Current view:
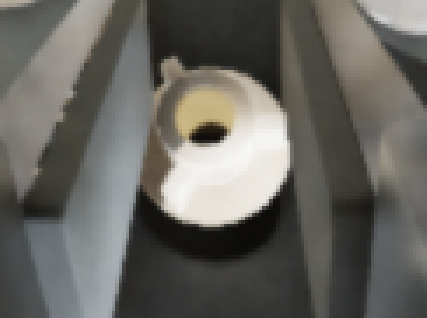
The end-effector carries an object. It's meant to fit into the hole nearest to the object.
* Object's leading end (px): (211, 147)
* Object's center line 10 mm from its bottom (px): (208, 132)
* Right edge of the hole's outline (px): (290, 203)
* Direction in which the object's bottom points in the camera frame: [-0.03, 0.43, 0.90]
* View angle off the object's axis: 12°
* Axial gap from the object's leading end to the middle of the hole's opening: 0.0041 m
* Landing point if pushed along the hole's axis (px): (209, 155)
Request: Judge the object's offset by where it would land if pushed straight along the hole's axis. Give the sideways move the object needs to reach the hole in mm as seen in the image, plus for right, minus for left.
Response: +1.7 mm
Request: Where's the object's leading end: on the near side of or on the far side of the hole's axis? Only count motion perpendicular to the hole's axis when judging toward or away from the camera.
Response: Far side
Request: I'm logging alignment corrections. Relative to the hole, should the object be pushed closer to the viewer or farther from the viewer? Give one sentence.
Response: It should be pushed closer to the viewer.
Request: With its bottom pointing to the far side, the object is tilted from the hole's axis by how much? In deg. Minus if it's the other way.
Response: 8
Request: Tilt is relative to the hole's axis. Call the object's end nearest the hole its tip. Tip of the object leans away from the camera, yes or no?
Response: Yes
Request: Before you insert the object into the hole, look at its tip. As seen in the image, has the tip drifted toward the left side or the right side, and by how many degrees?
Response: The right side, 5 degrees
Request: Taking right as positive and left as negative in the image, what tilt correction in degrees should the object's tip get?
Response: -5°
